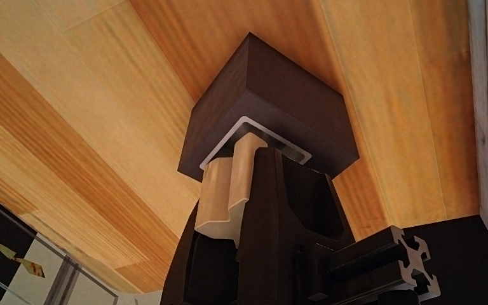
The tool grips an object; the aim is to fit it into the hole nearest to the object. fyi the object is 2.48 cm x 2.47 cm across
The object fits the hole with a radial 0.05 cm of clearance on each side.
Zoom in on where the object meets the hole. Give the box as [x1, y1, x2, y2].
[160, 80, 340, 260]
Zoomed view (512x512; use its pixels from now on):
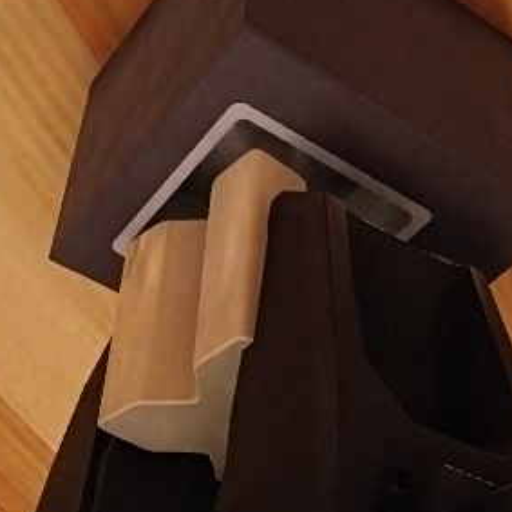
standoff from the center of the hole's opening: 3 mm
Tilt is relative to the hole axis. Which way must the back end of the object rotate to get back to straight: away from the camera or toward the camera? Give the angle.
Toward the camera, 6.6°
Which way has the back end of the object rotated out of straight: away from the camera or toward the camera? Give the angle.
Away from the camera, 6.6°
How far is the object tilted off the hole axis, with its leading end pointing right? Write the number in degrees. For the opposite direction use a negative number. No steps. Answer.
+1.2
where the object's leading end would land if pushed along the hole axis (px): (265, 230)
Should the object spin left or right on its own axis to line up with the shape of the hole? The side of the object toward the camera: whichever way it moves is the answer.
left
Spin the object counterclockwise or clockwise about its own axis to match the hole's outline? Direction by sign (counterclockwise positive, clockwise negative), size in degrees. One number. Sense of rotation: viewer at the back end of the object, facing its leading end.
+6.5
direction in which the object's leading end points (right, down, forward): [0.06, -0.75, 0.66]
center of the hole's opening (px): (267, 232)
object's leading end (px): (265, 246)
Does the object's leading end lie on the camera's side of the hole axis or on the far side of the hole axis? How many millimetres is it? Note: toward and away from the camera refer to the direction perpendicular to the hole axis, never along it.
0 mm
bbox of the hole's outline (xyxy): [123, 115, 417, 330]
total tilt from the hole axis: 6.7 deg
